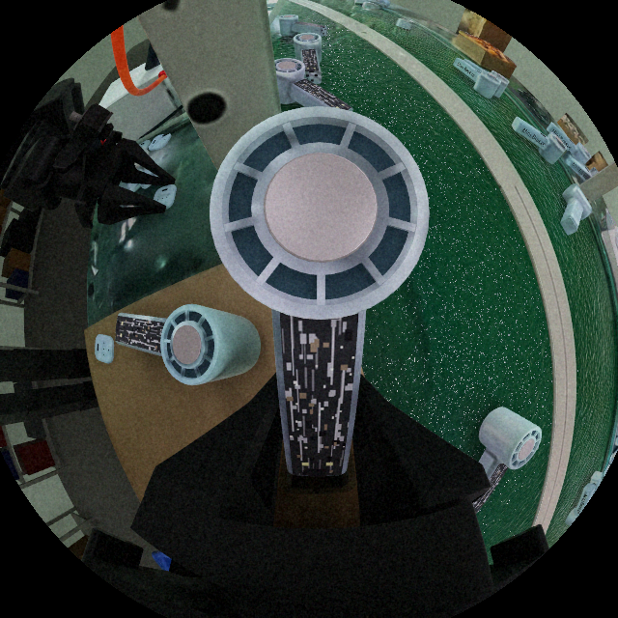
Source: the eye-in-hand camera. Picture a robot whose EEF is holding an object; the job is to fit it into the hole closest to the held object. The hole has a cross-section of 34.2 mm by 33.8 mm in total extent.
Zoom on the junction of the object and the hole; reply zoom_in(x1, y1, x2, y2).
zoom_in(220, 180, 550, 510)
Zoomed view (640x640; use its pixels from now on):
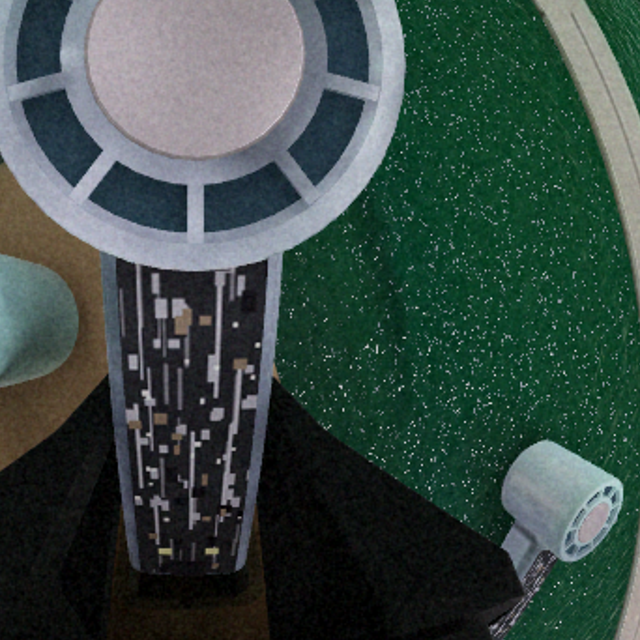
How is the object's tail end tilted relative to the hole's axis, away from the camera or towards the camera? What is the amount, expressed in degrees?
4.1 degrees towards
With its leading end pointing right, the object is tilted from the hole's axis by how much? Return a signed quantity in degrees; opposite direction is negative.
-0.5
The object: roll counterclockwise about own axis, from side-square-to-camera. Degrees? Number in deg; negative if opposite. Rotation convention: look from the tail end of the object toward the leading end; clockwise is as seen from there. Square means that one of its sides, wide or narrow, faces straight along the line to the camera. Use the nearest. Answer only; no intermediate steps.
1.1
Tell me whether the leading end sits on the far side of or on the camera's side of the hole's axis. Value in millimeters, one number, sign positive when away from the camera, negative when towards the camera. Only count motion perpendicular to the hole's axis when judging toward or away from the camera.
0
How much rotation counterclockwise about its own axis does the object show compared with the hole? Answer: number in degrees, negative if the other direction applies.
-0.7
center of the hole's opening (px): [188, 554]
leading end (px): [187, 532]
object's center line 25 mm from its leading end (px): [188, 474]
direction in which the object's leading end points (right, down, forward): [0.01, 0.96, 0.29]
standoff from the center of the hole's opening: 11 mm
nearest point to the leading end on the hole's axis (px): [188, 532]
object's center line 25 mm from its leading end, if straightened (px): [187, 469]
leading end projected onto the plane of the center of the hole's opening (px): [187, 554]
